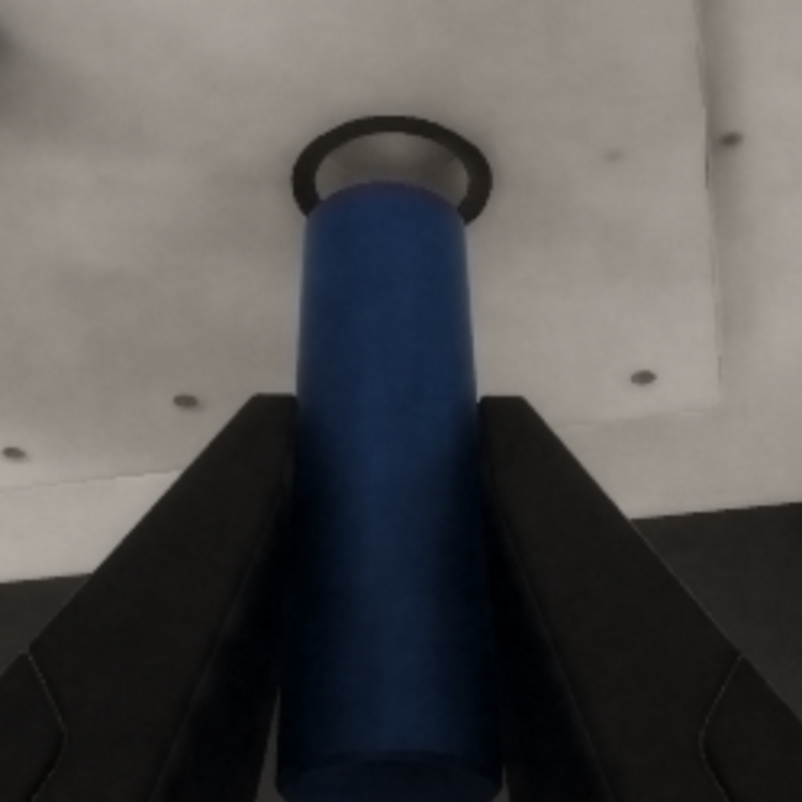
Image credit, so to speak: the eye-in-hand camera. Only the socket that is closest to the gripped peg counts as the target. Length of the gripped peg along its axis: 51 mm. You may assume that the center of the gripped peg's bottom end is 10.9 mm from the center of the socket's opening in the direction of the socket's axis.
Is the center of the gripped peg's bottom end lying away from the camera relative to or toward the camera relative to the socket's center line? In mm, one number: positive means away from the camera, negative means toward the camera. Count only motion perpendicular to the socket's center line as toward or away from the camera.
-5

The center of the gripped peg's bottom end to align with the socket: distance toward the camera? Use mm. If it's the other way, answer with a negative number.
-5

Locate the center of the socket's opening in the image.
(391, 186)

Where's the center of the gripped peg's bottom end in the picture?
(384, 232)

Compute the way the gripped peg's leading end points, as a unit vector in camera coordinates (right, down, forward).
[-0.01, -0.72, 0.69]

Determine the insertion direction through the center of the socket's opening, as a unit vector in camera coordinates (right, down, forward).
[0.00, -0.73, 0.69]

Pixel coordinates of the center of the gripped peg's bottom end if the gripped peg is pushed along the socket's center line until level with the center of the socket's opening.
(386, 152)
